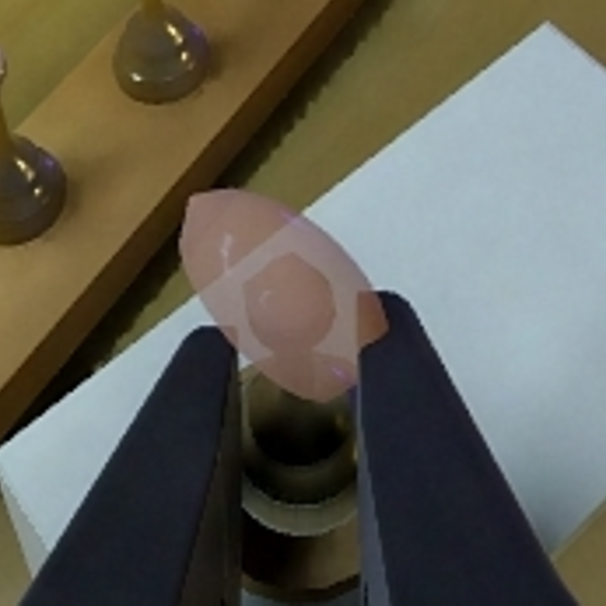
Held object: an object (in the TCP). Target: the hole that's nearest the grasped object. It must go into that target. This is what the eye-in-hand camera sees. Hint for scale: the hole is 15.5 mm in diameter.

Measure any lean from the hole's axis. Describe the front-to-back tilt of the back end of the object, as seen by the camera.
Leaning toward the camera
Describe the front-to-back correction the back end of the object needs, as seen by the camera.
Leaning away from the camera
